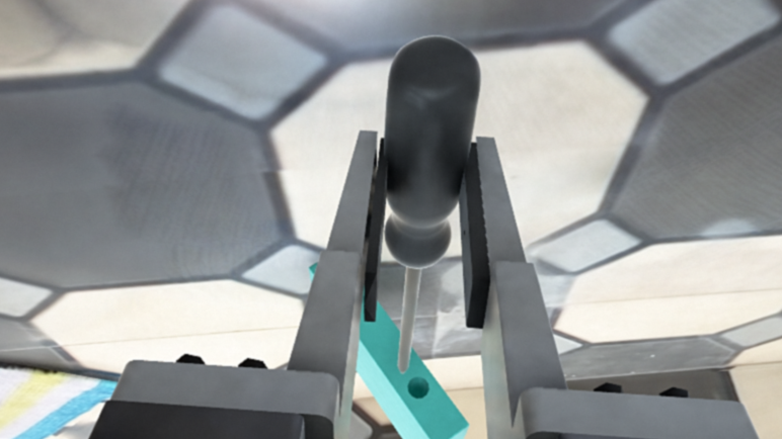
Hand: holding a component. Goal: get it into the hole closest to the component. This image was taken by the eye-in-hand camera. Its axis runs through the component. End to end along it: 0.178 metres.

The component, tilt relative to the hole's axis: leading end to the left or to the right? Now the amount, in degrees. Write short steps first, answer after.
Leading end at x=402, y=372
50 mm back along its center line: x=407, y=324
If it were straight, that would be at x=406, y=324
The difference has a component of 1.4 px to the right
At about 2.98 px/mm, that's 1.4 / 2.98 = 0.5 mm
Its back end leans asin(0.5 / 50) = 1° that way, so its leading end points to the left
Answer: 1° left
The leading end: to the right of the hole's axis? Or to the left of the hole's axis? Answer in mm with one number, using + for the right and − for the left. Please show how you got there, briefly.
Leading end at x=402, y=372, hole at x=418, y=387
Gap along the axis ≈ 23.1 mm
Pushed straight in, it lands at x=401, y=389
Its miss has a component of 16.9 px to the left
Scale that way ≈ 2.37 px/mm
Offset = 16.9 / 2.37 = 7.1 mm
Answer: -7.1
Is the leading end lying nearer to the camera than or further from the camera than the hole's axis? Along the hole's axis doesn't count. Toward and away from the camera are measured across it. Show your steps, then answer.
Leading end at x=402, y=372, hole at x=418, y=387
Gap along the axis ≈ 23.1 mm
Pushed straight in, it lands at x=401, y=389
Its miss has a component of 4.7 px nearer to the camera
Scale that way ≈ 2.37 px/mm
Offset = 4.7 / 2.37 = 2.0 mm
Answer: Nearer
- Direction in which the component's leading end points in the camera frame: [0.00, 0.57, 0.82]
